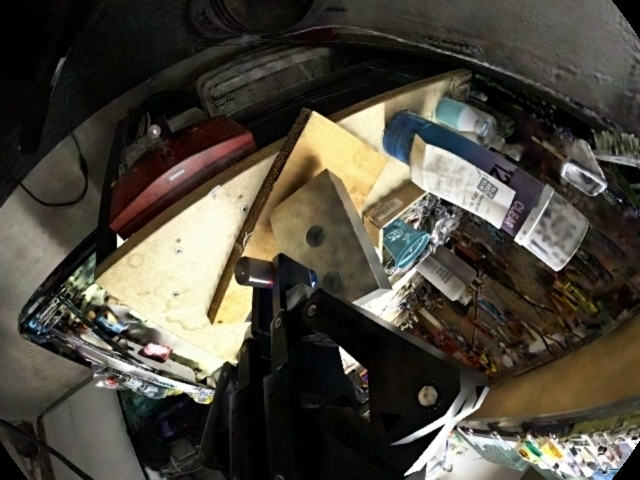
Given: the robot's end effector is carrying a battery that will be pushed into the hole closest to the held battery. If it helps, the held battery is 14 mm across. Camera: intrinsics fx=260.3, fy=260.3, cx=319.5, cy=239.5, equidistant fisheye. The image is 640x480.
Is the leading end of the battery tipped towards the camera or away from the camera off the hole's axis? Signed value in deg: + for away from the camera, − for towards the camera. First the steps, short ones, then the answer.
If it were straight, the battery would be seen about 37° from end-on
It's seen about 41° from end-on
Its tail end leans 41 - 37 = 4° away from the camera, so its leading end points towards the camera
Final answer: -4
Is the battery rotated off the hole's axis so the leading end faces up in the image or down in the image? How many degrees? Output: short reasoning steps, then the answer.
Leading end at [308, 280]
50 mm back along its center line: [240, 270]
If it were straight, that would be at [244, 271]
The difference has a component of 0.4 px up in the image
At about 2.15 px/mm, that's 0.4 / 2.15 = 0.2 mm
Its tail end leans asin(0.2 / 50) = 0° that way
Final answer: 0 deg
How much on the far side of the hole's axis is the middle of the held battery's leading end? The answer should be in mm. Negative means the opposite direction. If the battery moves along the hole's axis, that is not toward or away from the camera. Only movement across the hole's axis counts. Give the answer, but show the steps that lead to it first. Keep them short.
Leading end at [308, 280], hole at [332, 283]
Gap along the axis ≈ 35.4 mm
Pushed straight in, it lands at [338, 283]
Its miss has a component of 6.0 px towards the camera
Scale that way ≈ 1.19 px/mm
Offset = 6.0 / 1.19 = 5.0 mm
Final answer: -5.0
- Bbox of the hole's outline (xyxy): [322, 270, 343, 295]
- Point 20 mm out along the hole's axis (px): [316, 281]
